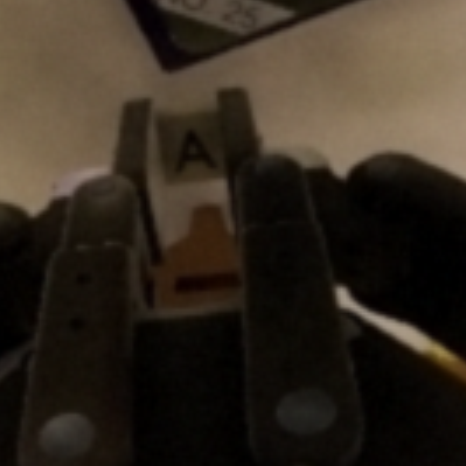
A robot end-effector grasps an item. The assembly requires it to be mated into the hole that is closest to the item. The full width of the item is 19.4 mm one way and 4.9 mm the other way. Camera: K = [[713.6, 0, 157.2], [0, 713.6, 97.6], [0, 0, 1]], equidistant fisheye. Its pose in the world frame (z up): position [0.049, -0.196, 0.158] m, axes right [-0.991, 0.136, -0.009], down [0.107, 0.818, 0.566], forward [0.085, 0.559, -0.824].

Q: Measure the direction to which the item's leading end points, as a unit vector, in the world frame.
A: [-0.02, 0.99, 0.13]
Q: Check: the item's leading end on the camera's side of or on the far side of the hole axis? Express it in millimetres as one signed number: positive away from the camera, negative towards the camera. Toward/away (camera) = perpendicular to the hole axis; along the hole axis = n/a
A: 4
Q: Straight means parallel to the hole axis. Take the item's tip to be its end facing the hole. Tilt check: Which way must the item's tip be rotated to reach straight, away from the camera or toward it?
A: The tip must be rotated 7° away from the camera.
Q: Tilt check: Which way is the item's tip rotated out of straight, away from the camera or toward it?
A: The tip is rotated 7° toward the camera.
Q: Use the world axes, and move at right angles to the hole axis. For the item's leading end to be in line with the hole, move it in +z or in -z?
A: +z
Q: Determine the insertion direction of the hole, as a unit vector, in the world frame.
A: [0.00, 1.00, 0.00]
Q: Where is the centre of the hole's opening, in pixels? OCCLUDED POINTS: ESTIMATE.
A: (211, 282)
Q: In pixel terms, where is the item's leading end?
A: (197, 178)
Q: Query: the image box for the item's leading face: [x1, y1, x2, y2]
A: [158, 168, 237, 188]
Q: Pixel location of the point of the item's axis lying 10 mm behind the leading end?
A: (192, 143)
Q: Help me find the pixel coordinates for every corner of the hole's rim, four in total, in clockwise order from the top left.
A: (173, 277), (247, 270), (249, 286), (173, 293)
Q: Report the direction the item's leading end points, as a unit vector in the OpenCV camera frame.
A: [0.15, 0.88, 0.45]
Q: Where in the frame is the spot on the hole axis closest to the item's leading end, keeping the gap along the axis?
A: (198, 190)
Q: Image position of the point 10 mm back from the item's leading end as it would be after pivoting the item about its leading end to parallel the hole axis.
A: (193, 146)
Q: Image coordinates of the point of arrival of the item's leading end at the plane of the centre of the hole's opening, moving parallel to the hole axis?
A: (209, 270)
